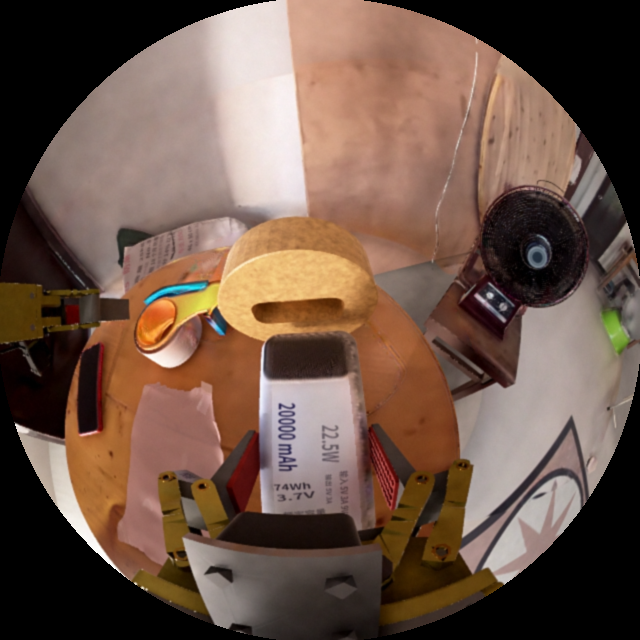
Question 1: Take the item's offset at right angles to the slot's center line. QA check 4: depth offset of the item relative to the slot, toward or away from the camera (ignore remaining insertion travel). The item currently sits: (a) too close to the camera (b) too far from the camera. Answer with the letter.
b

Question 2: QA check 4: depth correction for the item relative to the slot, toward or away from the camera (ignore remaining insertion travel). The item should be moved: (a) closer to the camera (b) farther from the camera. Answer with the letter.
a

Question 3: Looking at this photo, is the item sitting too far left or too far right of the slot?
It's sitting too far right.

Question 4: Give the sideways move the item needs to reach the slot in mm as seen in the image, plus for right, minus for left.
-7.9 mm
